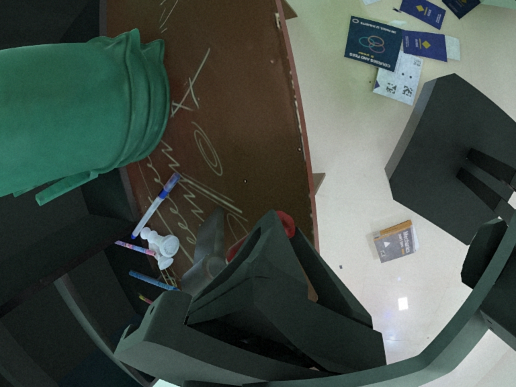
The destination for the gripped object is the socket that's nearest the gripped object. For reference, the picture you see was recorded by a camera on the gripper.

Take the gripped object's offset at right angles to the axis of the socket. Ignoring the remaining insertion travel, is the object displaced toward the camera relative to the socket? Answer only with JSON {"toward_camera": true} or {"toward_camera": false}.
{"toward_camera": false}
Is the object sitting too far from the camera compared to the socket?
Yes
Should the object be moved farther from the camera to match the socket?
No
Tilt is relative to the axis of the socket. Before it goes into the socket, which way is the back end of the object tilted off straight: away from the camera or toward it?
The back end is tilted 3° toward the camera.
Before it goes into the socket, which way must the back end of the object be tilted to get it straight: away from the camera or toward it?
The back end must be tilted 3° away from the camera.
